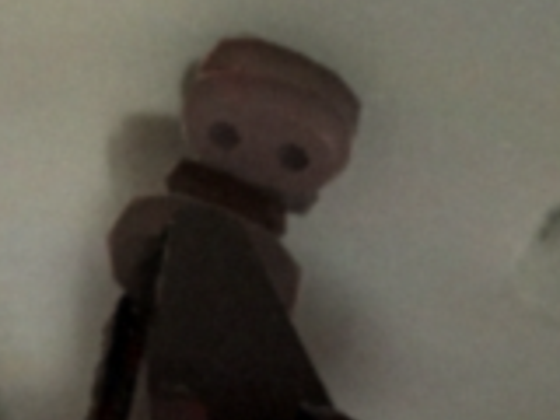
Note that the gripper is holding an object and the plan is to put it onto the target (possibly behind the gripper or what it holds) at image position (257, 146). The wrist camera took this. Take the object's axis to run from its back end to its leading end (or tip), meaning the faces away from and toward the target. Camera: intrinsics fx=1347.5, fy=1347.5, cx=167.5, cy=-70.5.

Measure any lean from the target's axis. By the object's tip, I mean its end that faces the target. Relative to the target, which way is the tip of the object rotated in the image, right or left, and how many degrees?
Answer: Left, 3 degrees

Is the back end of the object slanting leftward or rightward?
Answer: It slants rightward.
